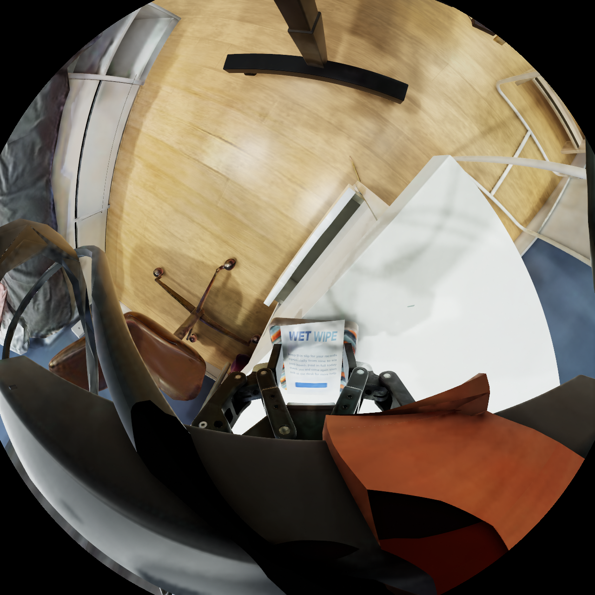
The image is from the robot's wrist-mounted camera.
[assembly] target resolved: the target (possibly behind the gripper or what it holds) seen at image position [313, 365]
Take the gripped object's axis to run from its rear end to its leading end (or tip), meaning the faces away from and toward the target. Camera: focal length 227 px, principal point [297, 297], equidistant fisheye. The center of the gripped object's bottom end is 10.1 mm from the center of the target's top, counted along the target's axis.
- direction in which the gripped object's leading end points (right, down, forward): [0.11, -0.37, 0.92]

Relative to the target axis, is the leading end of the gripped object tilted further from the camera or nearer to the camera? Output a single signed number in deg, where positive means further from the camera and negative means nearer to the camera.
11

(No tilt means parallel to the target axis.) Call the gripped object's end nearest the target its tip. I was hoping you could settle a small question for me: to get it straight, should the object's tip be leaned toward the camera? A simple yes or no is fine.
Yes
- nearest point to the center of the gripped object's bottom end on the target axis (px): [312, 373]

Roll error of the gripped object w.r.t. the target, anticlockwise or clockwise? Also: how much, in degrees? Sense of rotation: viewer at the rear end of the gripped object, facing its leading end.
0 degrees

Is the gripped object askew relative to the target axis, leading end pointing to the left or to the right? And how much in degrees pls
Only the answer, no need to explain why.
left, 4 degrees

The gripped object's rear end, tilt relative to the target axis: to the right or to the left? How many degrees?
right, 4 degrees
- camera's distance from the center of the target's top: 23.1 cm

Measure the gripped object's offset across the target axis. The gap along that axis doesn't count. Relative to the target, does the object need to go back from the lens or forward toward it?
Back from the lens, 16.8 mm.

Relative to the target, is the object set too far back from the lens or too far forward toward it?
Too far forward toward the lens, 16.8 mm.
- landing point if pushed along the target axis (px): [314, 354]
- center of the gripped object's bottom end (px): [312, 362]

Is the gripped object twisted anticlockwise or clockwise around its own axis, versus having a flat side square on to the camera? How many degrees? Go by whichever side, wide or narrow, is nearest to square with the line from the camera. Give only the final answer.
anticlockwise, 5 degrees
